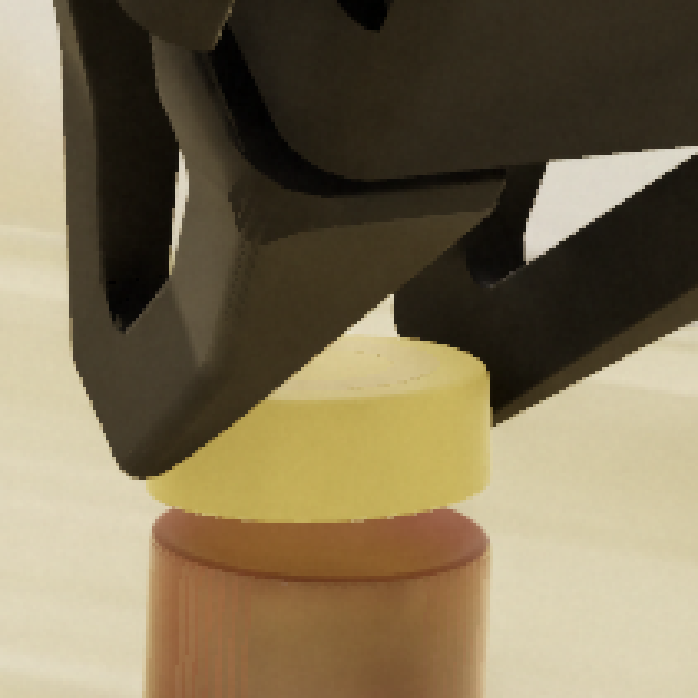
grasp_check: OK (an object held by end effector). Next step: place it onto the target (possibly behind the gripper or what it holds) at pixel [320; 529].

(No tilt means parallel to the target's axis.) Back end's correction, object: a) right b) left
a

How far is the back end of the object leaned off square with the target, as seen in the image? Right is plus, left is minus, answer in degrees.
-3°

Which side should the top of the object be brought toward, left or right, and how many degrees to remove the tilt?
Right, 3°

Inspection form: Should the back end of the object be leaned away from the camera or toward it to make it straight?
The back end should be leaned 3° toward the camera.

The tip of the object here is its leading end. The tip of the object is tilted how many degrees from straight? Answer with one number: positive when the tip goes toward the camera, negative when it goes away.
+3°
